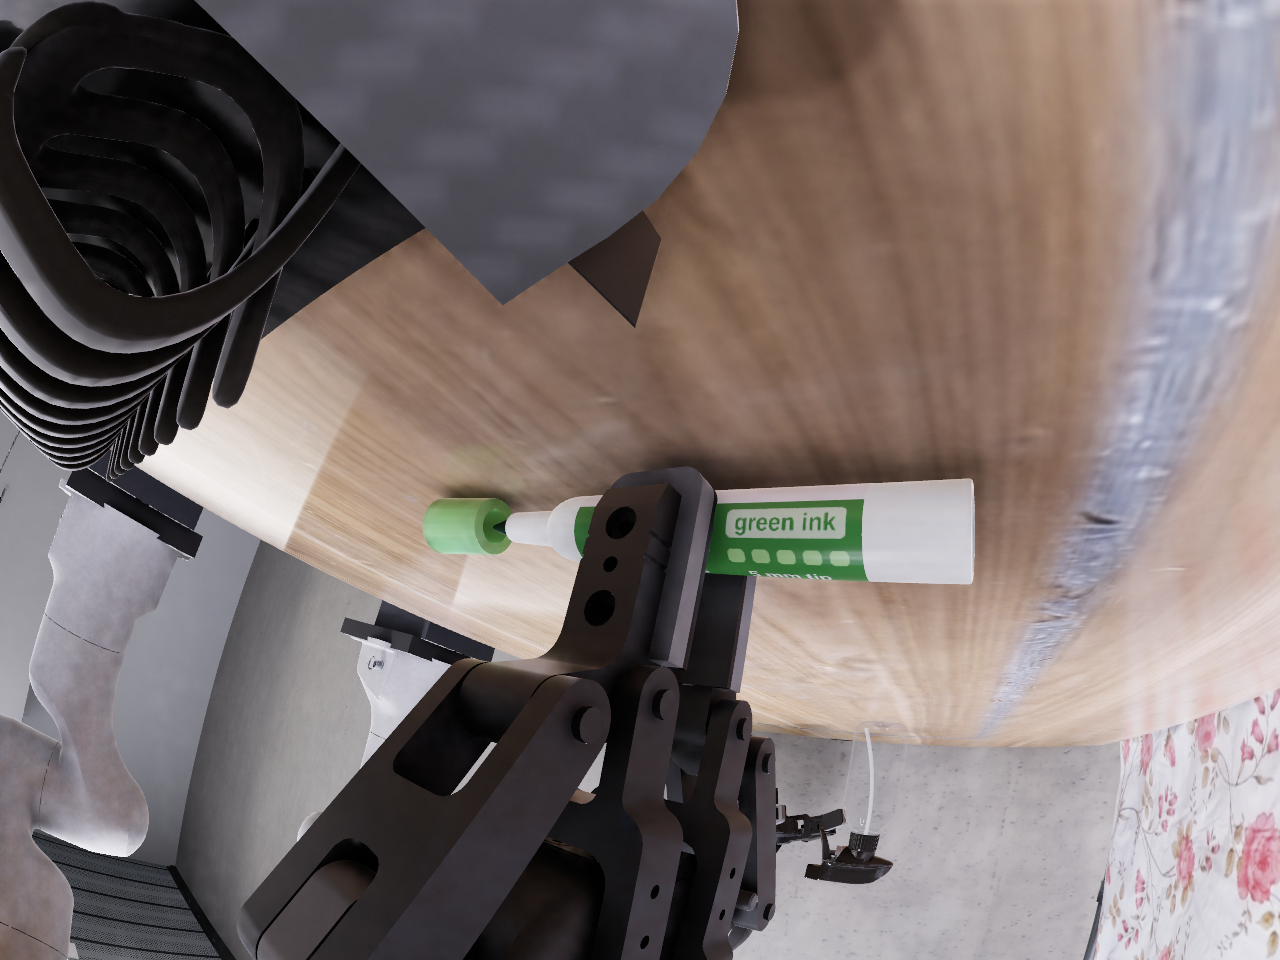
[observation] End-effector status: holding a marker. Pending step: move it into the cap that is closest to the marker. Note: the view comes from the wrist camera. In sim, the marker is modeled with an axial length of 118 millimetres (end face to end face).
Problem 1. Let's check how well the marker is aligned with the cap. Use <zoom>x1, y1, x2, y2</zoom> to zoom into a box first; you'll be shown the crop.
<zoom>440, 450, 590, 600</zoom>
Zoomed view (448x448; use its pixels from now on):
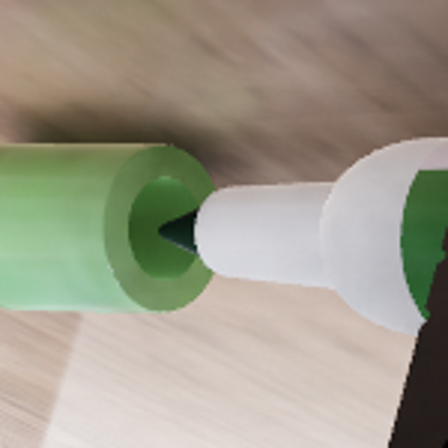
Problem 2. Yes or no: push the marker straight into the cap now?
No. Swing the marker's back end 3° away from the camera, pivoting on its leading end. Then slide it straight in.
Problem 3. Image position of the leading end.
(170, 230)
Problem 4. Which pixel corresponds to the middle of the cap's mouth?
(165, 229)
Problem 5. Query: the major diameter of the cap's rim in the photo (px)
103 px
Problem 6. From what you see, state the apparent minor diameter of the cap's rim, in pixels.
74 px
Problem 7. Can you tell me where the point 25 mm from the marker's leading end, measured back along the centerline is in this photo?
(367, 236)
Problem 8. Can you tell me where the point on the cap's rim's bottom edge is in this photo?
(165, 280)
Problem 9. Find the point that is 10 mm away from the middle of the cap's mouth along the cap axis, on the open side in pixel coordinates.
(243, 229)
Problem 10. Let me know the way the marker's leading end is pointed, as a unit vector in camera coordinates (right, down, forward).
[-0.82, 0.04, 0.57]
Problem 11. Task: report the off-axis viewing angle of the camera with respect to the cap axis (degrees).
44°
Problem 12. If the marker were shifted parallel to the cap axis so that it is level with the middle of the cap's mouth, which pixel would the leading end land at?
(162, 230)
